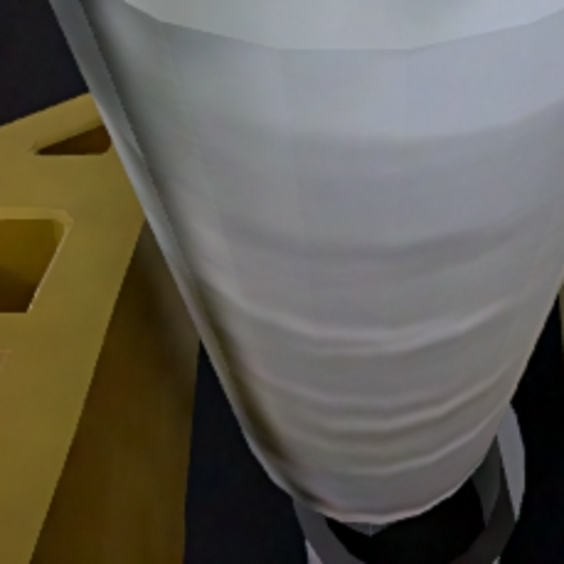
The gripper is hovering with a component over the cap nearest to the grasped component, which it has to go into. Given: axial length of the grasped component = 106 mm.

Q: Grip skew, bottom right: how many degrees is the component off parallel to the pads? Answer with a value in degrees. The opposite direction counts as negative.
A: -1
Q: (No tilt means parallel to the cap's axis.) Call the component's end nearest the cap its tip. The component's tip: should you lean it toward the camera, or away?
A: toward
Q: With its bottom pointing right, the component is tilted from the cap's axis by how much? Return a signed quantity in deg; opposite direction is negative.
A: 0
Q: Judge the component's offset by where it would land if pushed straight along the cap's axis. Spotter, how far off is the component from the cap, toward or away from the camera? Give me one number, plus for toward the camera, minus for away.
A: -1.6 mm
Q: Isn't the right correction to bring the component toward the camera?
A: Yes
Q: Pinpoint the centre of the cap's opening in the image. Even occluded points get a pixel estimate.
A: (406, 460)
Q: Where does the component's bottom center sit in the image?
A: (367, 428)
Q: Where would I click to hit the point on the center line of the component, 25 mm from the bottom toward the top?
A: (370, 349)
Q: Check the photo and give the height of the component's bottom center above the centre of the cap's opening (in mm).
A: 3.0
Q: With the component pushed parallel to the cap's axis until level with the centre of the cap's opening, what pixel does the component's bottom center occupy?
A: (367, 438)
